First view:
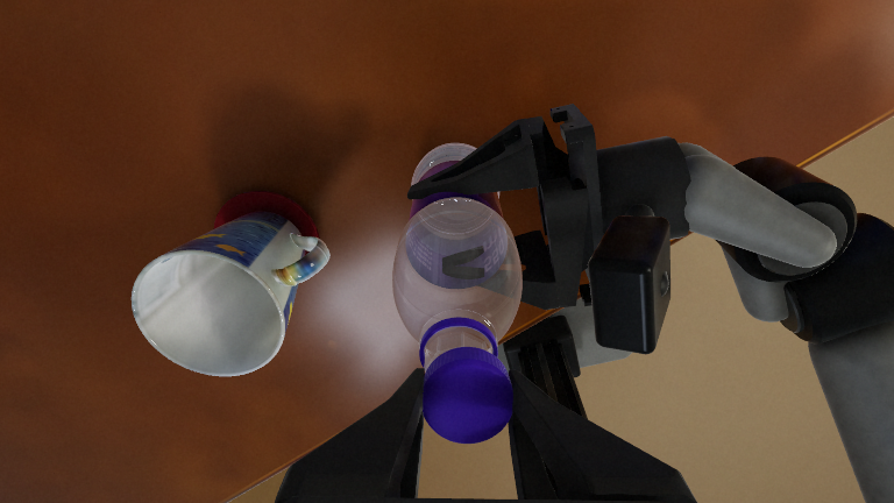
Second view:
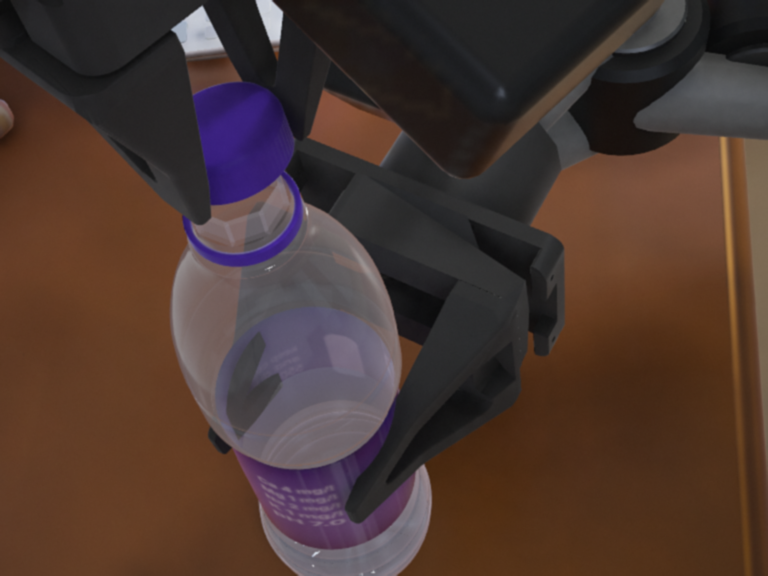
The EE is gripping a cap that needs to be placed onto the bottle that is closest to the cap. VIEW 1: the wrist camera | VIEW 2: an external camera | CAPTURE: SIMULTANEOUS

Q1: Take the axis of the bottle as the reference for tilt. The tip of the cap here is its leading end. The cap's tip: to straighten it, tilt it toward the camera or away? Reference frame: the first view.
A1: Toward, by 12°.
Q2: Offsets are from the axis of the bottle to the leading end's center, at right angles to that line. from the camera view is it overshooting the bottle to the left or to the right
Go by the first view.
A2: to the right
